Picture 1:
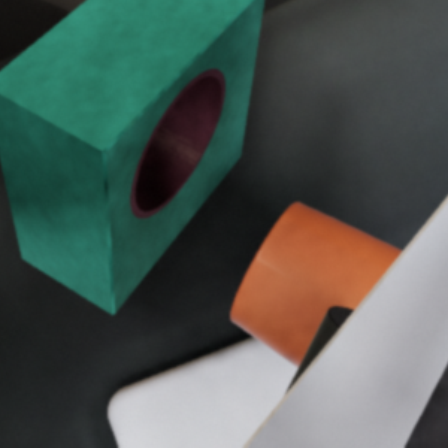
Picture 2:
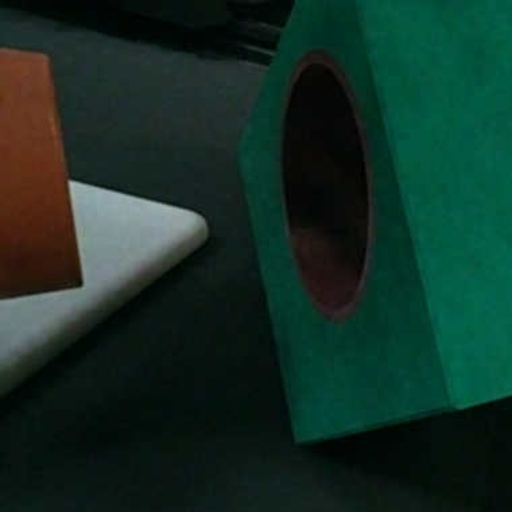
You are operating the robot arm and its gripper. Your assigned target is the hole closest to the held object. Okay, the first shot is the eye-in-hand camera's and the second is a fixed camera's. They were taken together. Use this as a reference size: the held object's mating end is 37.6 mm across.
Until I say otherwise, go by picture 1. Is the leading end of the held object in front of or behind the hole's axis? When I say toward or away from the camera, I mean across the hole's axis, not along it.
behind
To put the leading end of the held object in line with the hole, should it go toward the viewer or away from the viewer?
toward
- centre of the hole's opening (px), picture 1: (180,144)
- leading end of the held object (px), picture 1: (264,260)
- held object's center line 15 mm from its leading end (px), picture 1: (316,290)
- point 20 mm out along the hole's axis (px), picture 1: (247,180)
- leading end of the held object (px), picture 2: (67,175)
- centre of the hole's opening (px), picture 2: (319,191)
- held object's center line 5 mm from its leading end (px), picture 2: (25,175)
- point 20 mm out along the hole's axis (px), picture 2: (180,194)
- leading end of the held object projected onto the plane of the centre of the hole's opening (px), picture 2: (287,174)
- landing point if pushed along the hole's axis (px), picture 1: (159,200)
